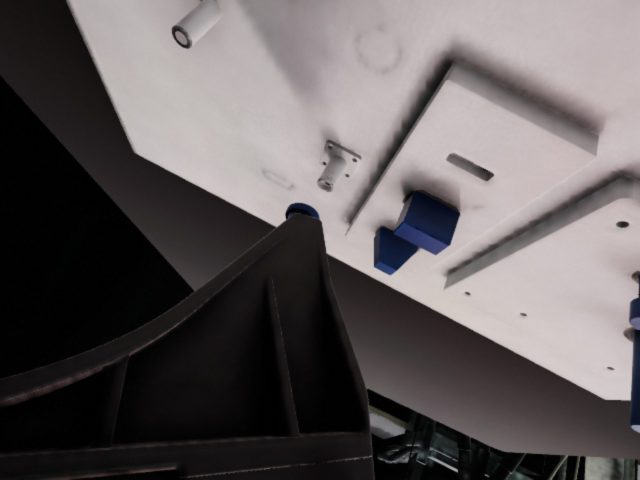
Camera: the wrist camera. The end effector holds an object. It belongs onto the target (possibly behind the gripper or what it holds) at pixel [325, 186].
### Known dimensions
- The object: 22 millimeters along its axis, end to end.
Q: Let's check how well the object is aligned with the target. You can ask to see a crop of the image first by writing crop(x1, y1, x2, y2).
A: crop(240, 150, 340, 250)
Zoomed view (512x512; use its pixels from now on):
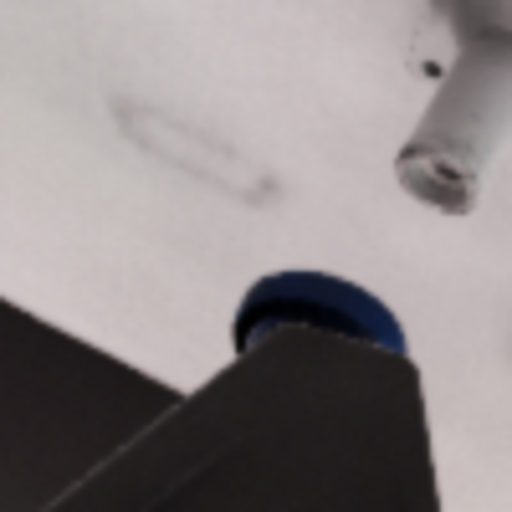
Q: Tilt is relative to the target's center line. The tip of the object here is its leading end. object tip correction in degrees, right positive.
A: 6.7
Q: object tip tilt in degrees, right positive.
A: -6.7
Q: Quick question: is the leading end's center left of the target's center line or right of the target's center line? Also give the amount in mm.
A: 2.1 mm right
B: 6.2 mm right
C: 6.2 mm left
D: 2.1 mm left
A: D
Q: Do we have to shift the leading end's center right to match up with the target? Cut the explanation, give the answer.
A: yes
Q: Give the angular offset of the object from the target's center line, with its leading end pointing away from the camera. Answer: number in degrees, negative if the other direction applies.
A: 10.2
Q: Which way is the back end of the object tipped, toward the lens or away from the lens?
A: Toward the lens
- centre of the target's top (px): (436, 184)
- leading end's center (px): (325, 328)
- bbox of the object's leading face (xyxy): [242, 266, 409, 385]
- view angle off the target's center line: 55.9 deg
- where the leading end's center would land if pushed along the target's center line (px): (419, 165)
